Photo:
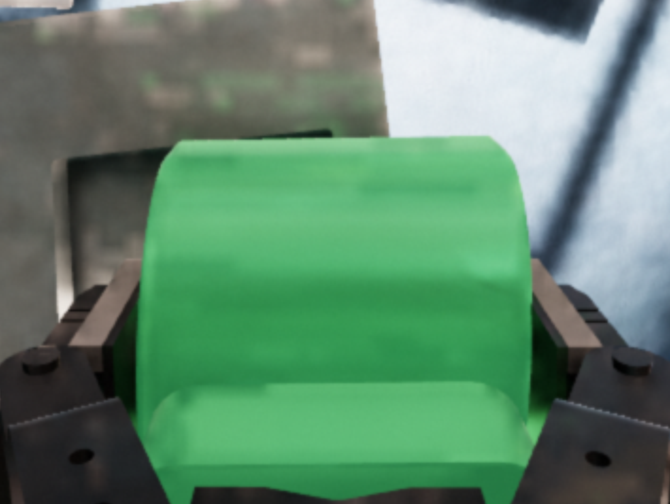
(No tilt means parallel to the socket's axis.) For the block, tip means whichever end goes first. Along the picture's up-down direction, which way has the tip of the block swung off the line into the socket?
Upward
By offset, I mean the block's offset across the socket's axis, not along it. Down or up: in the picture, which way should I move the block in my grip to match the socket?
down
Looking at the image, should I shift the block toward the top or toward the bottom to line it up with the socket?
Shift it toward the bottom of the image.
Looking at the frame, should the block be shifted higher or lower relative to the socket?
Lower
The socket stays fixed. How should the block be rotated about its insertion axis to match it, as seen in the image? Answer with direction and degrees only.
counterclockwise 5 degrees
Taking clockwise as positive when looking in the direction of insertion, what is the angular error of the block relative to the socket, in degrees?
5°
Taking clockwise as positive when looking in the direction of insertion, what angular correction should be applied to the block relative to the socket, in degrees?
-5°
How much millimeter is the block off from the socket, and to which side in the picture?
30 mm to the right
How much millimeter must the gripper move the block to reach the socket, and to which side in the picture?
30 mm to the left
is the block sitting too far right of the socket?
yes
